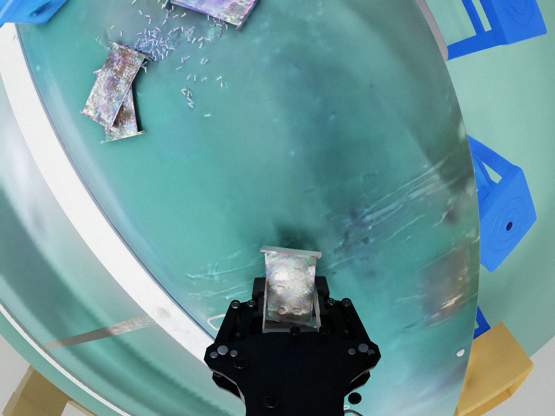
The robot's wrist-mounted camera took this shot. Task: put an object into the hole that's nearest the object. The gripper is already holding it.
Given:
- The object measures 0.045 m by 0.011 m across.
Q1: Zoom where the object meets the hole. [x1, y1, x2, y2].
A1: [230, 230, 350, 350]
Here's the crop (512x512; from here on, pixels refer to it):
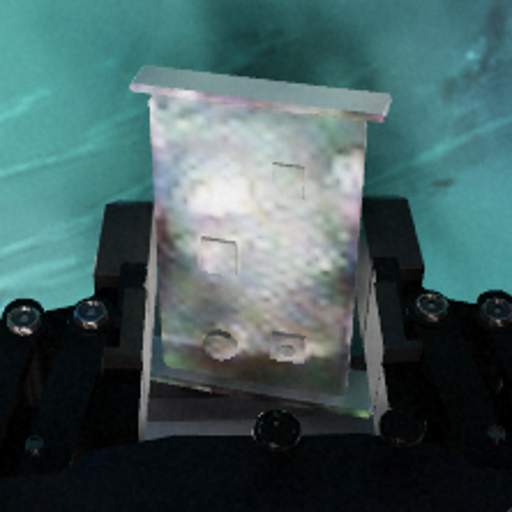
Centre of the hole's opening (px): (257, 389)
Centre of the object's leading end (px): (256, 380)
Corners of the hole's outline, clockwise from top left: (129, 364), (381, 354), (391, 410), (125, 422)
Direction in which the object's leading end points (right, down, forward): [0.02, 0.94, 0.34]
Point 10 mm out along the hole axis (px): (256, 354)
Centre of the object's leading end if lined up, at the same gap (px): (257, 380)
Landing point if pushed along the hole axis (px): (256, 389)
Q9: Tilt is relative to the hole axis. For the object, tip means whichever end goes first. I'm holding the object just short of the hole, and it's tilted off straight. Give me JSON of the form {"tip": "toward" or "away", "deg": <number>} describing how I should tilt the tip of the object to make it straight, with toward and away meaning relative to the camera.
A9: {"tip": "away", "deg": 4}
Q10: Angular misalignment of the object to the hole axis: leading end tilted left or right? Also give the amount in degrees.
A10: 1 deg left
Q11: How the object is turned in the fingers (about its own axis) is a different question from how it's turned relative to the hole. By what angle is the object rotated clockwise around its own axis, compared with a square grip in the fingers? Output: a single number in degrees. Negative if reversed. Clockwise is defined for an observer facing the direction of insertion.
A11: 15
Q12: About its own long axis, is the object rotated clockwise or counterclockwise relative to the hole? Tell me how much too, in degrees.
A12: 16 deg clockwise
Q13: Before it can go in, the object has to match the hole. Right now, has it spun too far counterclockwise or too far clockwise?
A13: clockwise
